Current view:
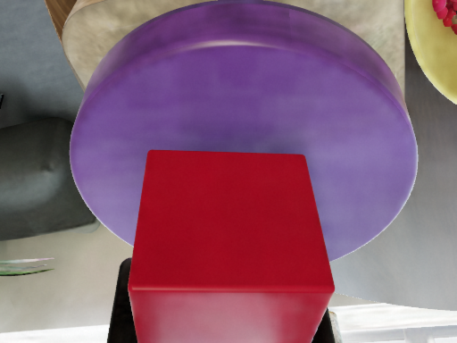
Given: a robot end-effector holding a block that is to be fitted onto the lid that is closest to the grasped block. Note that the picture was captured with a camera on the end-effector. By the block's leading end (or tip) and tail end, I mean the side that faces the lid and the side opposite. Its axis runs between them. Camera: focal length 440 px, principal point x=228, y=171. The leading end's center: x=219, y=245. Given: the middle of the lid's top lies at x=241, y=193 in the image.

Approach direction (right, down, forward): [0.04, -0.74, 0.67]
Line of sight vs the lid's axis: 51°
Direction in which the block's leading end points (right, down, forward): [-0.03, -0.71, 0.71]
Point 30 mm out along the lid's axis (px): x=239, y=294
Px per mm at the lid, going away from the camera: 2.3
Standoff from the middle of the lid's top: 22 mm
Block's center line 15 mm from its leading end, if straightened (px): x=215, y=307
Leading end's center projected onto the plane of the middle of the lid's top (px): x=223, y=174
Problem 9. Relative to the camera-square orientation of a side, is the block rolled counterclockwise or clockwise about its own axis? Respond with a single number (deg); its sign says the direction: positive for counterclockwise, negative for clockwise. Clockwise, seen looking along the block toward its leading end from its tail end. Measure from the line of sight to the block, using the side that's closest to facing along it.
-4
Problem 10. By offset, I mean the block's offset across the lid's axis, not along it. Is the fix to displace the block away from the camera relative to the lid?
Yes
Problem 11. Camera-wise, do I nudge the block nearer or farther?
farther
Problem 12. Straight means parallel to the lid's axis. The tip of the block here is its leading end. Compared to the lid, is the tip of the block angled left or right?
Left.
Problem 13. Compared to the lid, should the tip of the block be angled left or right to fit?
Right.
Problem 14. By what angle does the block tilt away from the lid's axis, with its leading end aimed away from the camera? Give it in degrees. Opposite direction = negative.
3
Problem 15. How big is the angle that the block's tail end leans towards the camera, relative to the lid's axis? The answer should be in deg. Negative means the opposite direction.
3
